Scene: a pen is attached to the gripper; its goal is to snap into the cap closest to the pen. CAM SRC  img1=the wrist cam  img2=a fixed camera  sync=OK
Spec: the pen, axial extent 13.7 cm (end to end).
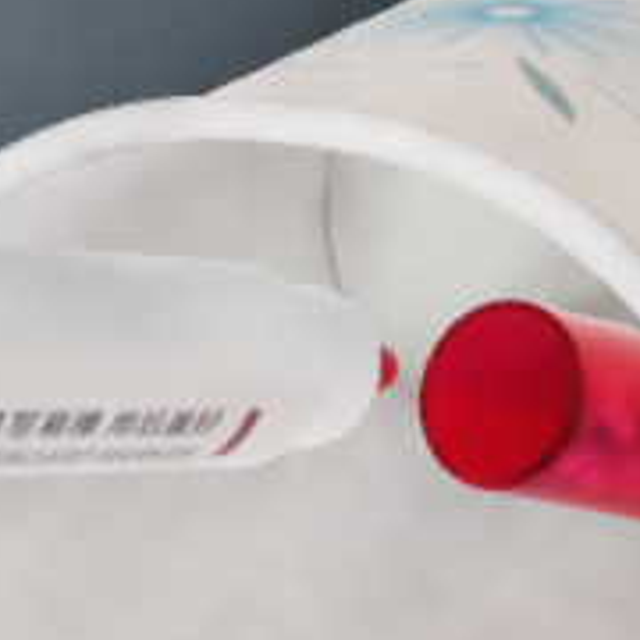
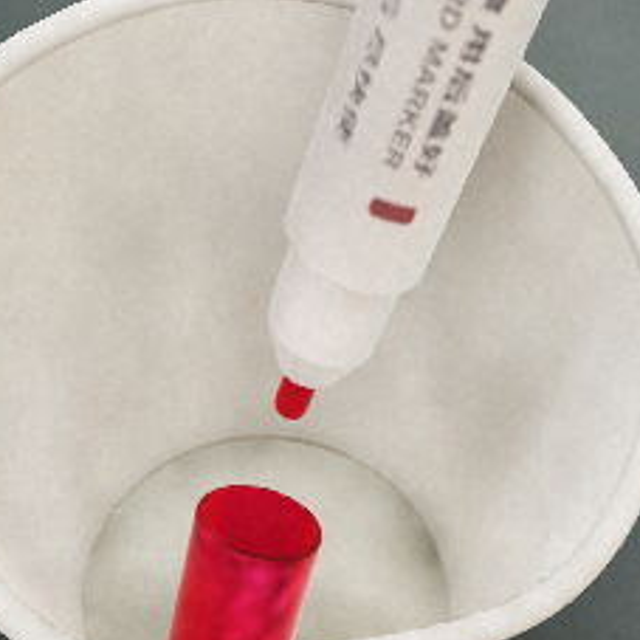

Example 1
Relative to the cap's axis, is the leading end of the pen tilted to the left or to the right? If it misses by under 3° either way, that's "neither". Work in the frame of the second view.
Left

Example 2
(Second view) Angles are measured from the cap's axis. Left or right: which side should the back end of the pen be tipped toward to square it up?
Left

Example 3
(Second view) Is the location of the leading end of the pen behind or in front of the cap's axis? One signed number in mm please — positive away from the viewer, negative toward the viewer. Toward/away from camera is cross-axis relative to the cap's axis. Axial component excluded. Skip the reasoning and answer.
0.1

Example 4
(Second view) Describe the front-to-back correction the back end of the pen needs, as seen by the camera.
Leaning away from the camera

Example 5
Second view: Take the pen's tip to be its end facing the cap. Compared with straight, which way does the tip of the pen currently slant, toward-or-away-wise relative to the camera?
Away from the camera
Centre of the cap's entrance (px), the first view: [497, 394]
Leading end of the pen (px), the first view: [381, 367]
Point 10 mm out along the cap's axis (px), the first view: [422, 377]
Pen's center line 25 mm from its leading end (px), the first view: [228, 364]
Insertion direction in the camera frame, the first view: [0.77, 0.13, 0.63]
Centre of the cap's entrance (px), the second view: [260, 521]
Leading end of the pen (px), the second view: [287, 413]
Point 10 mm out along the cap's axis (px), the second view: [278, 451]
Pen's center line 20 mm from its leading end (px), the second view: [342, 276]
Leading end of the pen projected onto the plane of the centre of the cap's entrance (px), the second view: [259, 520]
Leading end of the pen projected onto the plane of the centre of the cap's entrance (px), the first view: [496, 393]
